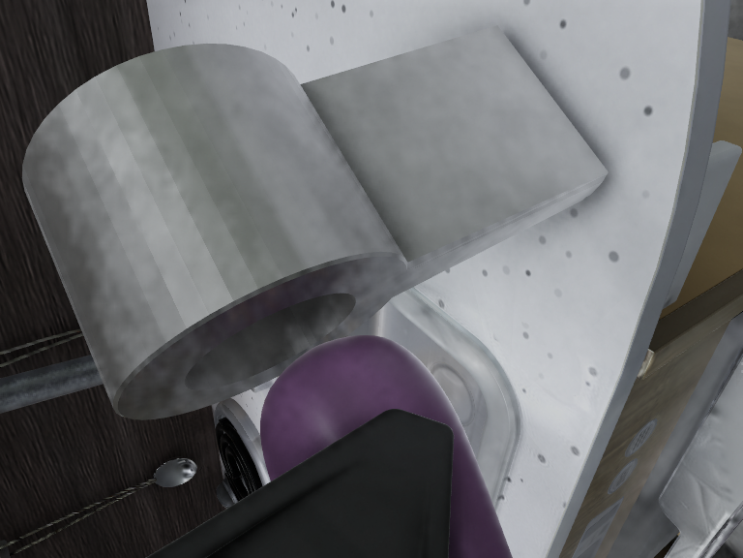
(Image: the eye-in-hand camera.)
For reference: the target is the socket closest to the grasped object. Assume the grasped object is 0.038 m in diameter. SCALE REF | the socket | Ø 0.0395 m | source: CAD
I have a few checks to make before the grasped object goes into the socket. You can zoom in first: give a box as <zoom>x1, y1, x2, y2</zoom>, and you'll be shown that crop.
<zoom>70, 90, 500, 520</zoom>
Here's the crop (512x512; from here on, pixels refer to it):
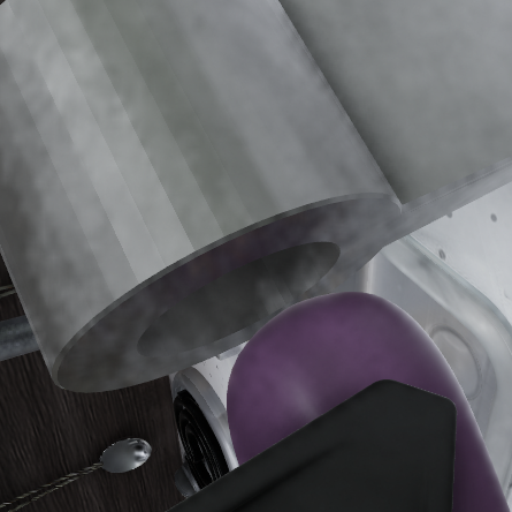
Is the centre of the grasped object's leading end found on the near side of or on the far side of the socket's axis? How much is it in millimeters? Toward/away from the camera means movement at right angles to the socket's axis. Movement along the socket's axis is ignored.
near side, 2.7 mm
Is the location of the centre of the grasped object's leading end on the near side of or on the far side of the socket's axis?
near side
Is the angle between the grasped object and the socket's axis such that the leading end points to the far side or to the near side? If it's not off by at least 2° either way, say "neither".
neither
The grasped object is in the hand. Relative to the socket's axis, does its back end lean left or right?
left
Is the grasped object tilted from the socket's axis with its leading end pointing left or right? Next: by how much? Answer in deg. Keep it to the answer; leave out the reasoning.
right, 2°
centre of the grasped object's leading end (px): x=293, y=304
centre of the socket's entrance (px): x=243, y=301
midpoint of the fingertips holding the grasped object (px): x=372, y=426
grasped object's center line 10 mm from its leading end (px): x=318, y=356
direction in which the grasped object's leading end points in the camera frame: [-0.45, -0.85, 0.29]
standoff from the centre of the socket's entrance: 5.4 mm
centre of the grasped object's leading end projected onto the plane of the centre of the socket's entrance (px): x=279, y=278
